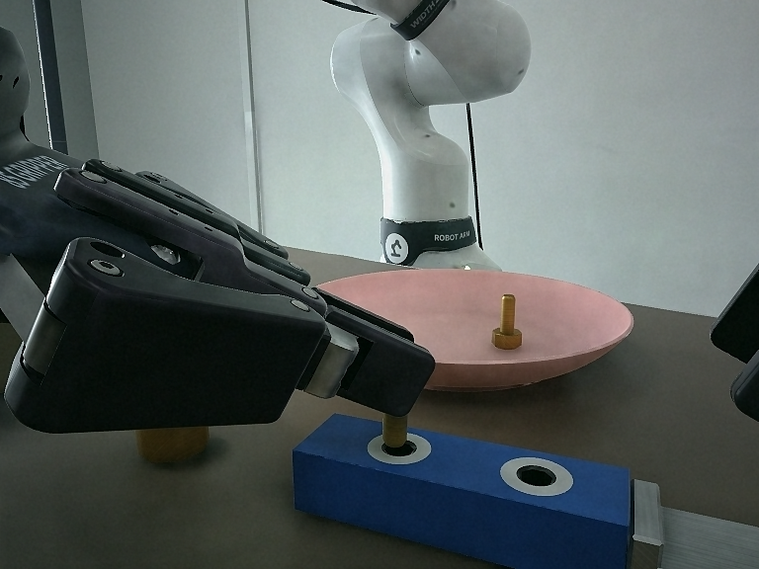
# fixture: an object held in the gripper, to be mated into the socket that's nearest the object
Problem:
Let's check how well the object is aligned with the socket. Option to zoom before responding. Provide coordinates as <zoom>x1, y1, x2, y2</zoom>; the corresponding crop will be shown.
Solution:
<zoom>340, 390, 440, 490</zoom>
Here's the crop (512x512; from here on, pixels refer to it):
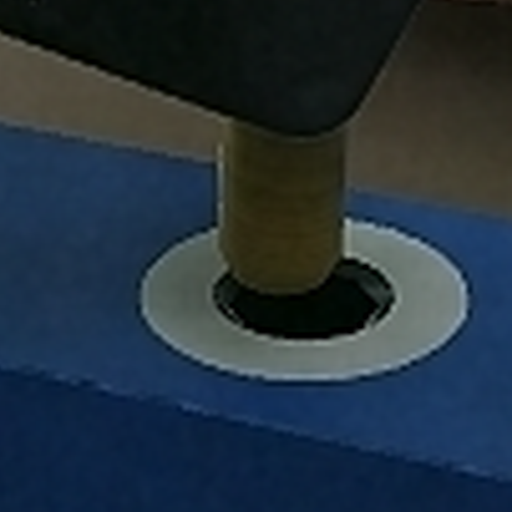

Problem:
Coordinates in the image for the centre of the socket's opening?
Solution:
[304, 293]

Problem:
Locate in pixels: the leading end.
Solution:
[279, 270]

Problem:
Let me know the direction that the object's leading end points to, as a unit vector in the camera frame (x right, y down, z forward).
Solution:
[-0.03, 0.96, 0.29]

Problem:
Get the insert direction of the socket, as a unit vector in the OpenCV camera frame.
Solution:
[0.01, 0.97, 0.23]

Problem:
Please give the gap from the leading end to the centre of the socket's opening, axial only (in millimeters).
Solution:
2.0 mm

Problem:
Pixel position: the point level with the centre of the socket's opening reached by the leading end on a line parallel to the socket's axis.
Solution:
[279, 300]

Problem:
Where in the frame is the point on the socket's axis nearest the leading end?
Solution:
[304, 264]

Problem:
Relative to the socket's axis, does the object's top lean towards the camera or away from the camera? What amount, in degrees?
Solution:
towards, 4°

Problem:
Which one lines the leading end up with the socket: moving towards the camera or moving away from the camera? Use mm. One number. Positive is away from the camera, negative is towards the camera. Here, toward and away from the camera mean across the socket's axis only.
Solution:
0.8

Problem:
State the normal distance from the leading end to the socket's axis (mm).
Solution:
1.8 mm
